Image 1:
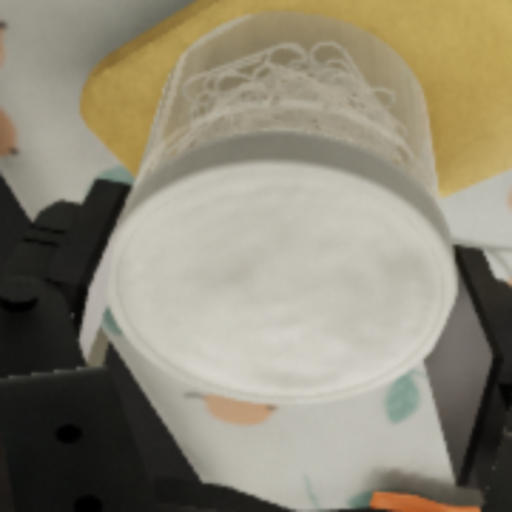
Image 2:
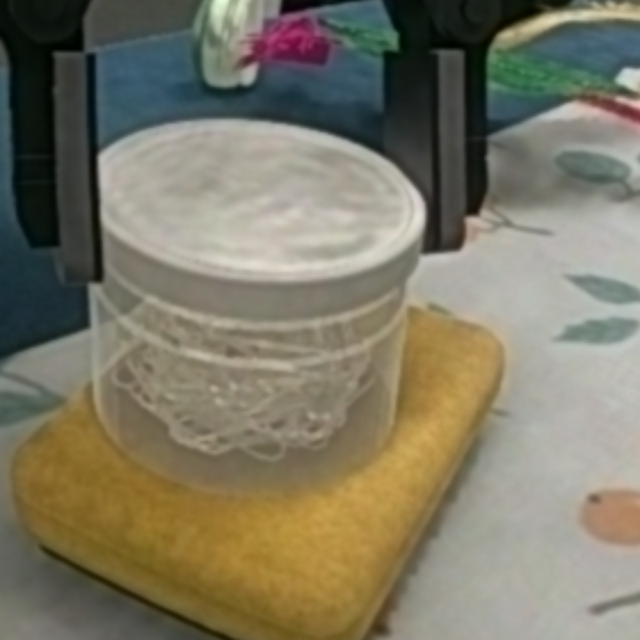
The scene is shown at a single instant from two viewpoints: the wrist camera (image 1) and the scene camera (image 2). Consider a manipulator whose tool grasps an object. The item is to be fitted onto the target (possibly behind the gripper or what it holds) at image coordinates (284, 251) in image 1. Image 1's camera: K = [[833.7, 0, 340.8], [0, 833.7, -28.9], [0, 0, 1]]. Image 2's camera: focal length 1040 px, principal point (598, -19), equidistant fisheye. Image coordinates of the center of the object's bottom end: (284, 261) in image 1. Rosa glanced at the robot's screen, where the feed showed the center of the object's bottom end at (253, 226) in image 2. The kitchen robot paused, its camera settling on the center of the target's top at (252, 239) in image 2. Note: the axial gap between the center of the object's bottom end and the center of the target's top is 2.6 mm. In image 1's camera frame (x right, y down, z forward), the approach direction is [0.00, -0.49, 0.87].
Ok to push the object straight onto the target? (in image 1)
Yes. It's lined up and straight, so guide it straight on.
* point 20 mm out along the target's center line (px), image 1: (276, 346)
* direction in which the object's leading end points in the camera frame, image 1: [0.01, -0.49, 0.87]
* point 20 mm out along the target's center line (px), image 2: (259, 138)
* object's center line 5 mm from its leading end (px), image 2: (254, 202)
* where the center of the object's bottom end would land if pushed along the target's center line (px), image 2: (252, 239)
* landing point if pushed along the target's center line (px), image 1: (284, 250)
